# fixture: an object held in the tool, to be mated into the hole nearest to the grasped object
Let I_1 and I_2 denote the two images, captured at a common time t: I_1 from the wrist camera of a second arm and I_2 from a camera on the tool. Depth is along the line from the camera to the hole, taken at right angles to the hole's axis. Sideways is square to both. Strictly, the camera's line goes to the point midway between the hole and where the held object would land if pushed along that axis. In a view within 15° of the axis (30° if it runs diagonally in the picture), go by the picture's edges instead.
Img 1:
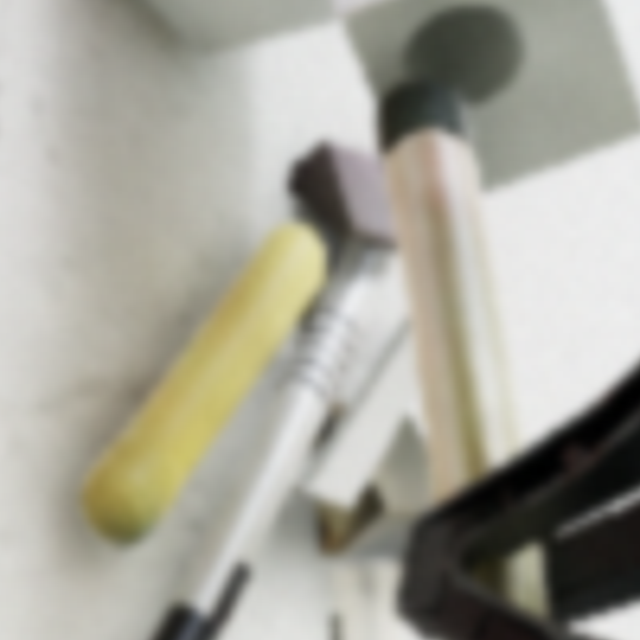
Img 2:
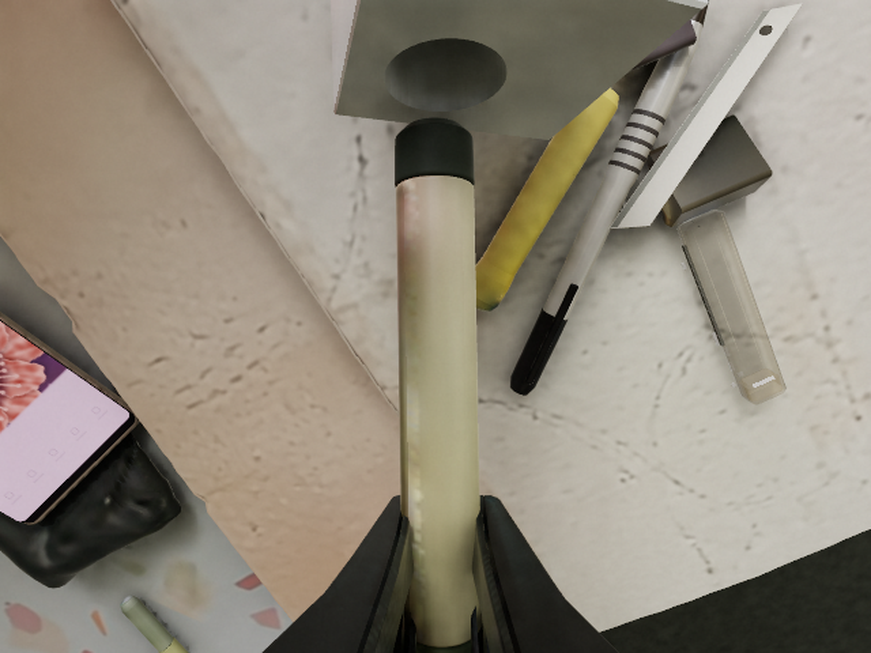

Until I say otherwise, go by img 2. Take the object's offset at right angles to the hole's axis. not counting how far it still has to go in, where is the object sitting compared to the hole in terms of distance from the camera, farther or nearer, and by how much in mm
farther, 9 mm
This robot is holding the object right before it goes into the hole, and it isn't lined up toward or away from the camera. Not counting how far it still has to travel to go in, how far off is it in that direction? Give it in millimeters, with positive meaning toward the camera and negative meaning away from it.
-9 mm
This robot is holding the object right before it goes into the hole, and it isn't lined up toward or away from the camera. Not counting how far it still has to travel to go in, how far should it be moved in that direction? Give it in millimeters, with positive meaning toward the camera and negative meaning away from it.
+9 mm
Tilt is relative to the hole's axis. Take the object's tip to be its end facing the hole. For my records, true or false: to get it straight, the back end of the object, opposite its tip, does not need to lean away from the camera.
True
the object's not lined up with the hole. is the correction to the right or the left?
to the right
